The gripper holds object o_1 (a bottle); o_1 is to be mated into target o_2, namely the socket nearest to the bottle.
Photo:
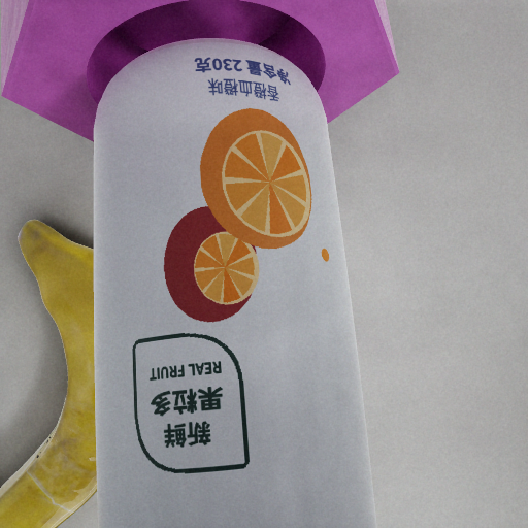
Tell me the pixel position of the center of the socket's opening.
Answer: (209, 86)

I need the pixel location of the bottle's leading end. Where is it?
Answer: (210, 99)

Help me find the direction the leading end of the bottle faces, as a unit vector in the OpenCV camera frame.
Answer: [-0.09, -0.96, 0.26]

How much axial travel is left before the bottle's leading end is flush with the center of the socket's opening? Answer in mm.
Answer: 1.6 mm

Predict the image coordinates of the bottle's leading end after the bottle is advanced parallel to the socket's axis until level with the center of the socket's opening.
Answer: (210, 93)

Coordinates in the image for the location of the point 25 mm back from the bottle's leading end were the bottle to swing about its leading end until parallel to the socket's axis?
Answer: (221, 202)

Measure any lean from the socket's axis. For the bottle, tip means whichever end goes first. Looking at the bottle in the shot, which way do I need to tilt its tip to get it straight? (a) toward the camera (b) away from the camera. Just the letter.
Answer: a

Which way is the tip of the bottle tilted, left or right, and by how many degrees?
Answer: Right, 2 degrees

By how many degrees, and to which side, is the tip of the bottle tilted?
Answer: 2° to the right

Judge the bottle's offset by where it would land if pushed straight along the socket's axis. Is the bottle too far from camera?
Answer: Yes

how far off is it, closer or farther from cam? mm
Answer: farther, 2.8 mm
